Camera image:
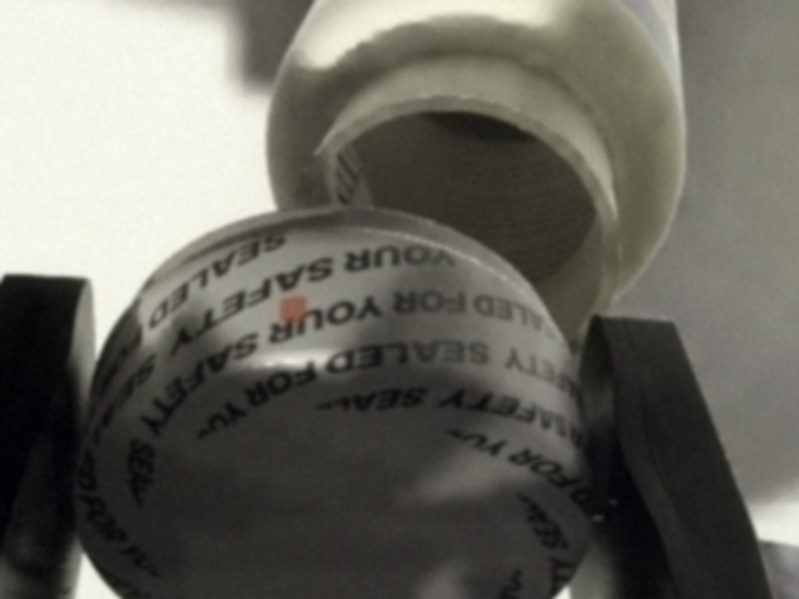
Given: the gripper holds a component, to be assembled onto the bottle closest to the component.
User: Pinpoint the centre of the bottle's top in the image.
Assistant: (450, 257)

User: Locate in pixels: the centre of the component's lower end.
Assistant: (339, 372)

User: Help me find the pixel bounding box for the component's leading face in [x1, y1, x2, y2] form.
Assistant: [117, 202, 560, 507]

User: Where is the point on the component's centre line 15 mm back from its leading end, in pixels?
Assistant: (334, 513)

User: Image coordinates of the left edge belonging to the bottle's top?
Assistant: (286, 214)

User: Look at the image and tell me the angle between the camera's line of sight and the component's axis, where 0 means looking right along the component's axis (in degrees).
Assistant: 47°

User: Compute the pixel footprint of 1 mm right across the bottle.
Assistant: 10.2

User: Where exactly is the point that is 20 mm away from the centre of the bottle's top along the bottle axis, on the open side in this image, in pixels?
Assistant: (427, 366)

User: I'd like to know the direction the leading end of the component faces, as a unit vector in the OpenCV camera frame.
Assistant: [0.00, -0.75, 0.66]

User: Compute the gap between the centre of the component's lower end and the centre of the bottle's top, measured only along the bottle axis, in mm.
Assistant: 23.7 mm

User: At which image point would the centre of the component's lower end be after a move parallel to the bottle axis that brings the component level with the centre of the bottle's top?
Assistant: (378, 241)

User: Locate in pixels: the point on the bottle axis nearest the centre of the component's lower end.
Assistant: (422, 389)

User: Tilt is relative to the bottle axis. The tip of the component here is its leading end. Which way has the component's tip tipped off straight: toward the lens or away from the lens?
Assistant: Toward the lens, by 12°.

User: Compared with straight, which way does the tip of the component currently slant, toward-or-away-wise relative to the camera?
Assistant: Toward the camera

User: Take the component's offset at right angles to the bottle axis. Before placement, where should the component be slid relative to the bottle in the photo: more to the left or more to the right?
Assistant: It should be slid more to the right.

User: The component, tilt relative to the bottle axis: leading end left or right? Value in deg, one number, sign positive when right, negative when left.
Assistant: -10

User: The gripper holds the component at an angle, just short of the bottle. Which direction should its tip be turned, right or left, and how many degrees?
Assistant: Right, 10 degrees

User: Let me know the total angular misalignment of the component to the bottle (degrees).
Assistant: 16°
